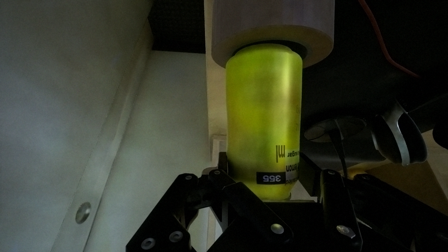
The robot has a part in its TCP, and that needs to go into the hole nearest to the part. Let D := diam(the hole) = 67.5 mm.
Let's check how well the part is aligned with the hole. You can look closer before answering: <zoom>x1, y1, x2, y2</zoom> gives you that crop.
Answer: <zoom>130, 0, 360, 230</zoom>
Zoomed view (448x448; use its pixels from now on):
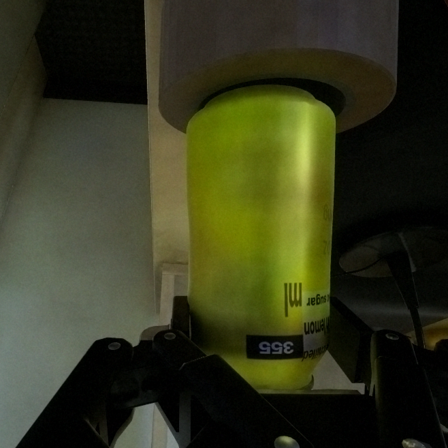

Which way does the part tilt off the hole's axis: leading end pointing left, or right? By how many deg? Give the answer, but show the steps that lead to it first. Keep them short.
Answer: Leading end at (258, 109)
50 mm back along its center line: (255, 217)
If it were straight, that would be at (255, 217)
The difference has a component of 0.5 px right
At about 2.21 px/mm, that's 0.5 / 2.21 = 0.2 mm
Its rear end leans asin(0.2 / 50) = 0° that way
So: 0°

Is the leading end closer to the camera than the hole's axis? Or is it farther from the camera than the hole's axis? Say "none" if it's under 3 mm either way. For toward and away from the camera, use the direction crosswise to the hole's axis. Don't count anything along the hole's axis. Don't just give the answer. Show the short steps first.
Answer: Leading end at (258, 109), hole at (267, 113)
Gap along the axis ≈ 0.1 mm
Pushed straight in, it lands at (258, 108)
Its miss has a component of 4.7 px closer to the camera
Scale that way ≈ 0.85 px/mm
Offset = 4.7 / 0.85 = 5.5 mm
So: Closer

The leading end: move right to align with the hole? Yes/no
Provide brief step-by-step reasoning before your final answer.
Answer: Leading end at (258, 109), hole at (267, 113)
Gap along the axis ≈ 0.1 mm
Pushed straight in, it lands at (258, 108)
Its miss has a component of 9.5 px left
Scale that way ≈ 2.19 px/mm
Offset = 9.5 / 2.19 = 4.3 mm
So: Yes

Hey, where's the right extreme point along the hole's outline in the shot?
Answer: (344, 108)

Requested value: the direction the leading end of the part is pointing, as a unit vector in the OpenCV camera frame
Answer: [0.02, -1.00, -0.01]
